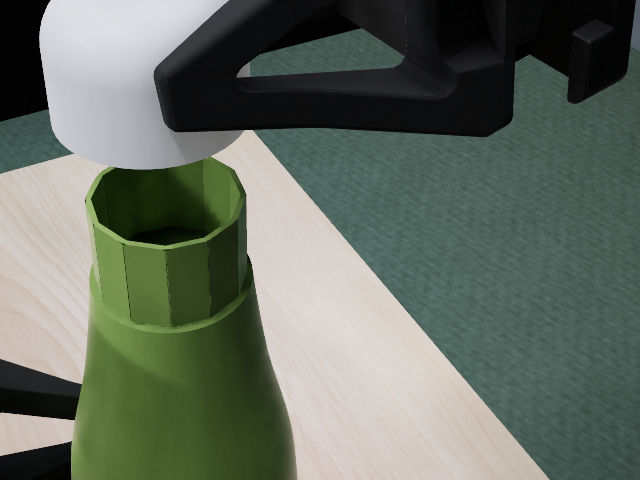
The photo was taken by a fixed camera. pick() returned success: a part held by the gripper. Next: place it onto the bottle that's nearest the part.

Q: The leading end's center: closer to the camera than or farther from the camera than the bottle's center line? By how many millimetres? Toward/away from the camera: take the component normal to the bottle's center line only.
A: 1.0 mm closer
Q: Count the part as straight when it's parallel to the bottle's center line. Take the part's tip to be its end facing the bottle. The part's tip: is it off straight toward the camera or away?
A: Toward, by 3.1°.
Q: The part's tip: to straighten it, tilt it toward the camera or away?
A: Away, by 3.1°.
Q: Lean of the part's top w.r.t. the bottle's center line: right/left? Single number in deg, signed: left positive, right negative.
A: +0.7
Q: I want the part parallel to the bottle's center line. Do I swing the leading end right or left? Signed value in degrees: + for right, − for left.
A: -0.7
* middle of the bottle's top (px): (166, 195)
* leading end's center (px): (151, 113)
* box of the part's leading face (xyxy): [51, 64, 250, 169]
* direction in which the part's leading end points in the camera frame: [-0.02, 0.78, 0.62]
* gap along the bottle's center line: 24.2 mm
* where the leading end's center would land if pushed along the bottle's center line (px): (157, 199)
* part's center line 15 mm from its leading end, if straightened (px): (147, 54)
